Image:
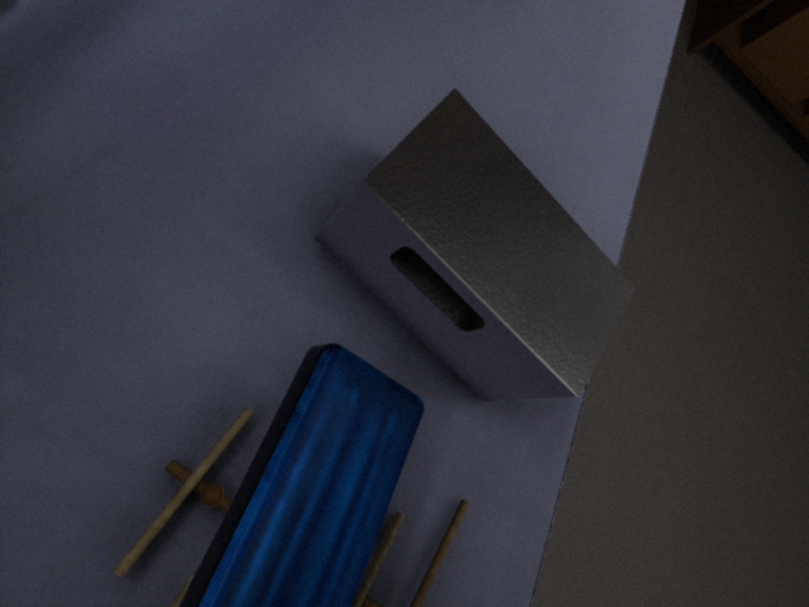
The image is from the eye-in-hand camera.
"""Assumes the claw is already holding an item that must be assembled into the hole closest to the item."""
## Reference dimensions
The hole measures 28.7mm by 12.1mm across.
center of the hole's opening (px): (436, 291)
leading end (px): (372, 371)
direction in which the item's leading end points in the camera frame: [0.36, -0.84, 0.41]
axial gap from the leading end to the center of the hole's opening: 29.5 mm
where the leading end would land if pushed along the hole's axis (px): (446, 275)
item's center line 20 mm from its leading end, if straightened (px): (310, 451)
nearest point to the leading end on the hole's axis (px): (367, 382)
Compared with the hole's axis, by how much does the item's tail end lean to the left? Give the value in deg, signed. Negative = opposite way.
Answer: -14
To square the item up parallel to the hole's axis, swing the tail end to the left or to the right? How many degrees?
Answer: left, 14°
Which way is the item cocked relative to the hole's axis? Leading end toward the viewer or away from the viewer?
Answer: toward
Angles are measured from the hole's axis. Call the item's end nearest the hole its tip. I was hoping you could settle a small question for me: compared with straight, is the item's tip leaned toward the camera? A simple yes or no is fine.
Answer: Yes
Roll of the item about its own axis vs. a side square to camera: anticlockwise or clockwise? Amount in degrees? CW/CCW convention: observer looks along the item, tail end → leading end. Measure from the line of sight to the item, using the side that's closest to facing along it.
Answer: clockwise, 32°
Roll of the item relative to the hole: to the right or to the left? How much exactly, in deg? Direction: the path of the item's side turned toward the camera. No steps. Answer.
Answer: right, 14°
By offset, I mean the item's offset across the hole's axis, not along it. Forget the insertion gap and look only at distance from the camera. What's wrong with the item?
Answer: Too close to the camera.
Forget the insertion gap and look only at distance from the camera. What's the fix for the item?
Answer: Move it away from the camera.
